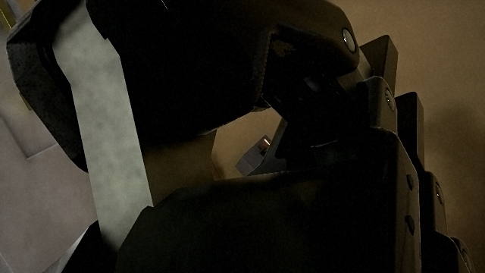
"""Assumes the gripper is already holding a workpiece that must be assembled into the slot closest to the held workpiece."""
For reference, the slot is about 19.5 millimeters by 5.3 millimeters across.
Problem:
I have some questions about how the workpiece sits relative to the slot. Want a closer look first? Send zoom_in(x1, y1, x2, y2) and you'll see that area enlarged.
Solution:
zoom_in(210, 100, 310, 200)
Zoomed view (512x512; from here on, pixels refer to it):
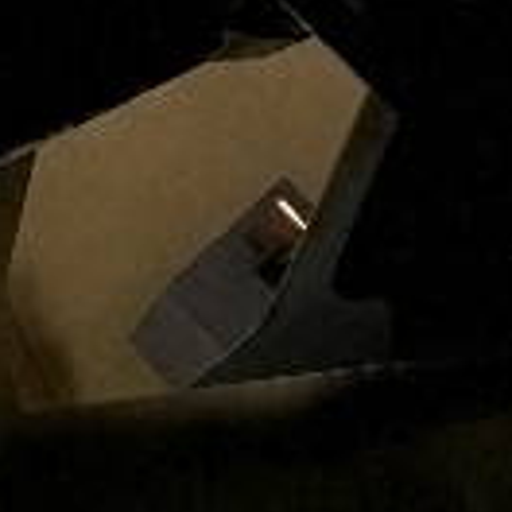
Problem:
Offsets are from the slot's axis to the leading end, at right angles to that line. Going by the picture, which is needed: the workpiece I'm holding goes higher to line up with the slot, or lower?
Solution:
lower
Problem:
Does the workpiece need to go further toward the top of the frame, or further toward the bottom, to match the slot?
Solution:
Further toward the bottom
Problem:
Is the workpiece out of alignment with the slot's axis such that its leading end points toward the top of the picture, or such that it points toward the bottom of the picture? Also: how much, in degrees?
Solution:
Can't tell exactly from this view: probably between 27.0 degrees up and 6.0 degrees down. I'd look again from closer, or from another side.
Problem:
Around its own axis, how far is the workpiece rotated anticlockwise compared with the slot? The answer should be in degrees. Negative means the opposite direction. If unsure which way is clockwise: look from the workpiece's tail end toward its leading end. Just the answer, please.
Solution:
+0.6
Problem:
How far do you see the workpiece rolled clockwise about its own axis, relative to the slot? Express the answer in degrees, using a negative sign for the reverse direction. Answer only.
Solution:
-0.6
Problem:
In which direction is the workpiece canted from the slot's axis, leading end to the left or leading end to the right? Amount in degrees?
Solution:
Unclear from this view: somewhere between 20.0 degrees left and 14.0 degrees right. A closer look or another angle would help.
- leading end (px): (281, 275)
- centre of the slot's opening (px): (312, 304)
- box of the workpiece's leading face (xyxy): [239, 232, 323, 318]
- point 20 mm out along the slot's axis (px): (341, 281)
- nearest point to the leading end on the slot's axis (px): (315, 302)
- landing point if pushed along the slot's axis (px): (279, 277)
